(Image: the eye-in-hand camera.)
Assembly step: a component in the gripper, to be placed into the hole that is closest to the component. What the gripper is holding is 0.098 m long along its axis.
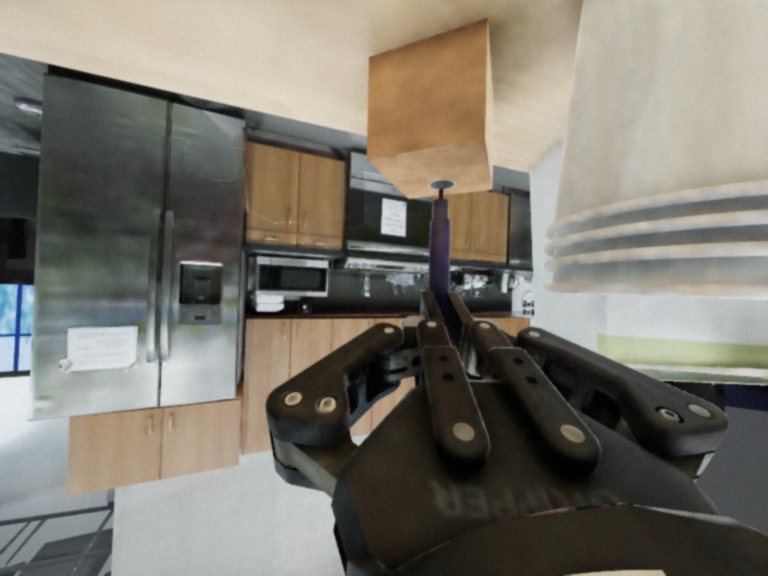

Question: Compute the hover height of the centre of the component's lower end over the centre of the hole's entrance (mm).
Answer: 3
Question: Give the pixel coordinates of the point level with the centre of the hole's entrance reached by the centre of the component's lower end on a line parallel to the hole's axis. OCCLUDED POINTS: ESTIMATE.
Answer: [441, 182]
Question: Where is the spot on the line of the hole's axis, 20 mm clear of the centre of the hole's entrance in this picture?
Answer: [441, 218]
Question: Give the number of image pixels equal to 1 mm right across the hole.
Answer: 1.7
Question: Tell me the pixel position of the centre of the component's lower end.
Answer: [441, 188]
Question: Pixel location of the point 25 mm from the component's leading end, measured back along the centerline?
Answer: [440, 231]
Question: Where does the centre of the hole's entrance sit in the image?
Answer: [442, 184]
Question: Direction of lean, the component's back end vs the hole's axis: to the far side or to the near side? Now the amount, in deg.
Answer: 1 degree to the near side
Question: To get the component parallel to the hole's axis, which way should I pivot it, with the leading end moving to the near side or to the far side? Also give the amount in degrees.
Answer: 1 degree to the near side
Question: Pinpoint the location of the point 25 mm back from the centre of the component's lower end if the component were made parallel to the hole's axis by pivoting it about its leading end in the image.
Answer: [440, 231]
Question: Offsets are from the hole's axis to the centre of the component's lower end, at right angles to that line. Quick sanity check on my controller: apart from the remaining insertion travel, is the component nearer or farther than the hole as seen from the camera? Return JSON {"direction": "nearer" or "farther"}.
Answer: {"direction": "nearer"}
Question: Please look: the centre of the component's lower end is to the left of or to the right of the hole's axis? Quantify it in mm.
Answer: 0 mm
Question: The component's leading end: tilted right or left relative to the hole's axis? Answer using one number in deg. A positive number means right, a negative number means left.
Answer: 0
